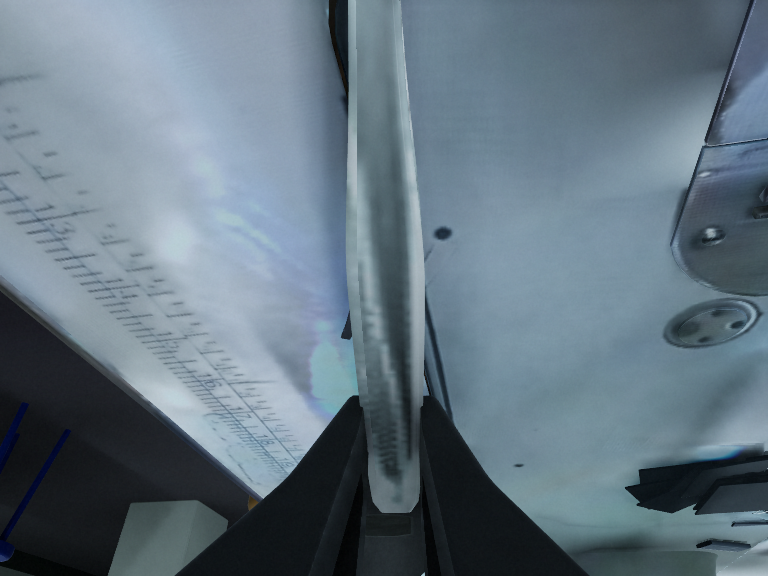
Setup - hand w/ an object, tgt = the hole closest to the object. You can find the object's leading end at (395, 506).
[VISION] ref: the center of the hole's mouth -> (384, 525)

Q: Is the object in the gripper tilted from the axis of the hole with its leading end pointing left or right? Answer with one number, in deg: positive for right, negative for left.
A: 1
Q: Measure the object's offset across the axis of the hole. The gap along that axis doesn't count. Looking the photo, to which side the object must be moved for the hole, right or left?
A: Left
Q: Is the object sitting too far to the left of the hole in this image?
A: No
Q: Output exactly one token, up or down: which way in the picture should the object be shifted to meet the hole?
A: down
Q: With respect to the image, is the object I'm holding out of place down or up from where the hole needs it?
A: up
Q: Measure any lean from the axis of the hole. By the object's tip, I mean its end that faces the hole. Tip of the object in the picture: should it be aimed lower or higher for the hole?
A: higher
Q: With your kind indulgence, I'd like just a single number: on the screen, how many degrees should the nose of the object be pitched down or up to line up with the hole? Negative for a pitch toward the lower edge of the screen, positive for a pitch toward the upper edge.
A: +35°
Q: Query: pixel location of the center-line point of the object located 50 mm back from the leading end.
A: (391, 377)
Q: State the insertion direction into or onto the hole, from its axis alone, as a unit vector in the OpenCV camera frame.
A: [0.02, 0.23, 0.97]
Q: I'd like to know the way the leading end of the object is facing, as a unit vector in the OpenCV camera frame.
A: [0.03, 0.74, 0.67]
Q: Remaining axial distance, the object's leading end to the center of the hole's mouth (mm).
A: Unclear from nearly end-on: roughly 0 to 14 mm. A look from the side would settle it.
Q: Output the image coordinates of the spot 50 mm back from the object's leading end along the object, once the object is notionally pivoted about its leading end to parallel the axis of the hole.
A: (394, 566)
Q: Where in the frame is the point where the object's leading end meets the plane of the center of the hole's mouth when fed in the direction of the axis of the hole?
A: (395, 503)
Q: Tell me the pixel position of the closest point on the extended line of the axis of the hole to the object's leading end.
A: (384, 529)
